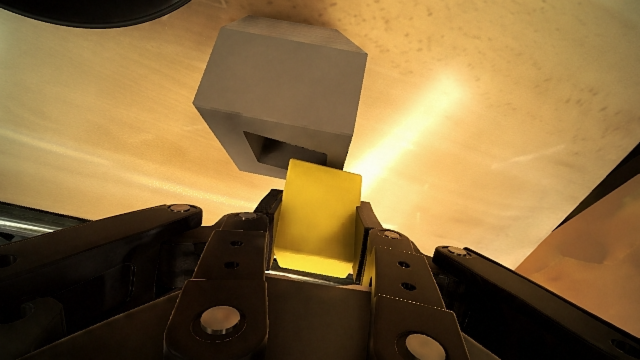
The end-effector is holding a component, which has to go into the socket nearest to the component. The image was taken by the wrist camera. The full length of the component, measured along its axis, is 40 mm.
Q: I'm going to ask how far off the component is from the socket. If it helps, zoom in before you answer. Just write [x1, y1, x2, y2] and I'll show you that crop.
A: [210, 60, 490, 340]
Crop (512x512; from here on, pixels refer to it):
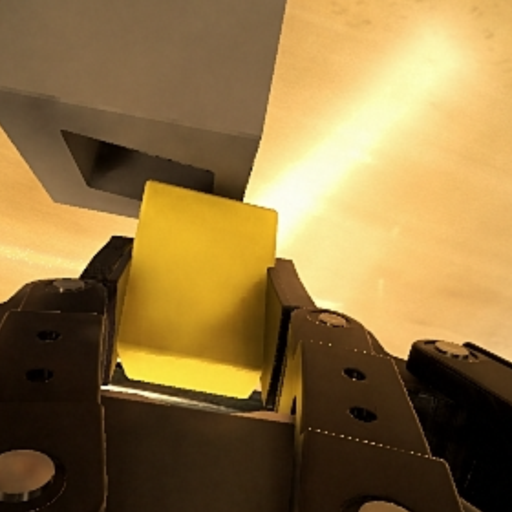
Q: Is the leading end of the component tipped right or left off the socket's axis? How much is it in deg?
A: 3° left
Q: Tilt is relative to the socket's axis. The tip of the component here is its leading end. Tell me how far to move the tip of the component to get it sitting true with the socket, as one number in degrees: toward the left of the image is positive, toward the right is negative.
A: -3°
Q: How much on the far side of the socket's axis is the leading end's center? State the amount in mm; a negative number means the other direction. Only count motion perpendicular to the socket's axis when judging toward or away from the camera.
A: 9
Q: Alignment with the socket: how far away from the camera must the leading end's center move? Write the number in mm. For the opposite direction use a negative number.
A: -9
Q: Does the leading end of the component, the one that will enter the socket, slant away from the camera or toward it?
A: away
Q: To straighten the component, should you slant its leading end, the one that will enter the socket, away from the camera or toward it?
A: toward
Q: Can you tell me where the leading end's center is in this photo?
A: (210, 224)
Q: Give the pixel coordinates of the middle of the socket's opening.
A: (144, 180)
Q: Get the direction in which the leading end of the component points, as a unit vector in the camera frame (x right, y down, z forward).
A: [0.13, -0.88, 0.45]
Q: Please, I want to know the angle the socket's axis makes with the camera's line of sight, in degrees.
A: 70
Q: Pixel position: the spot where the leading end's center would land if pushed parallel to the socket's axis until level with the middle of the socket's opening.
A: (213, 207)
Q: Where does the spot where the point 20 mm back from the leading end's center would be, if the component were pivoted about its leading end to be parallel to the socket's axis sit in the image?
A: (195, 298)
